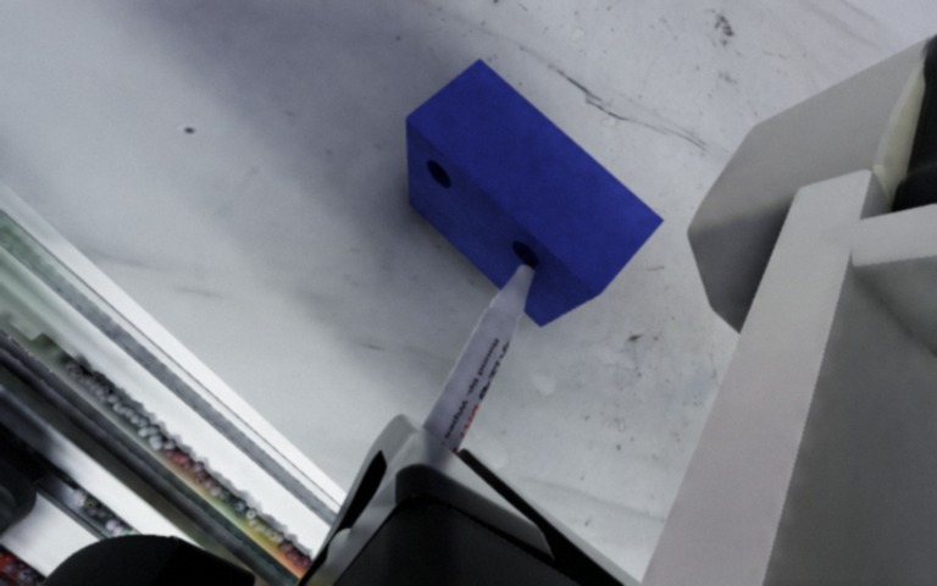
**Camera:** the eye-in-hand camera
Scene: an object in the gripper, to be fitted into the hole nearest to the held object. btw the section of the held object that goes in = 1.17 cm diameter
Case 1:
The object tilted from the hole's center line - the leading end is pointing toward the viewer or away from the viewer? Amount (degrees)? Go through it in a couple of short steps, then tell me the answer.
If it were straight, the object would be seen about 65° from end-on
It's seen about 57° from end-on
Its tail end leans 65 - 57 = 8° toward the viewer, so its leading end points away from the viewer
Answer: 8° away

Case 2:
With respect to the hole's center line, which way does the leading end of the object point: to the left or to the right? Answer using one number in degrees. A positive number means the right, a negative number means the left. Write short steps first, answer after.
Leading end at x=532, y=259
50 mm back along its center line: x=471, y=376
If it were straight, that would be at x=439, y=356
The difference has a component of 36.1 px to the right
At about 3.02 px/mm, that's 36.1 / 3.02 = 12.0 mm
Its tail end leans asin(12.0 / 50) = 14° that way, so its leading end points to the left
Answer: -14

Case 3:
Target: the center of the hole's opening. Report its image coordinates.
x=525, y=253

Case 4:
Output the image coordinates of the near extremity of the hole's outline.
x=530, y=248

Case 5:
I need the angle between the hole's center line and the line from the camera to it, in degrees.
65

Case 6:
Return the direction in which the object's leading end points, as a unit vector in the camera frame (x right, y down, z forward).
[0.46, -0.79, 0.41]

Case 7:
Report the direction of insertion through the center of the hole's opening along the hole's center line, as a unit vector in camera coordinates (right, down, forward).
[0.68, -0.69, 0.26]

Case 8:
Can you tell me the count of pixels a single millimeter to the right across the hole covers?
2.7

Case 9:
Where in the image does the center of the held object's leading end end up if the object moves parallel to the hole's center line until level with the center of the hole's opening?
x=532, y=259

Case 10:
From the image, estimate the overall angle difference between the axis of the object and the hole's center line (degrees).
16
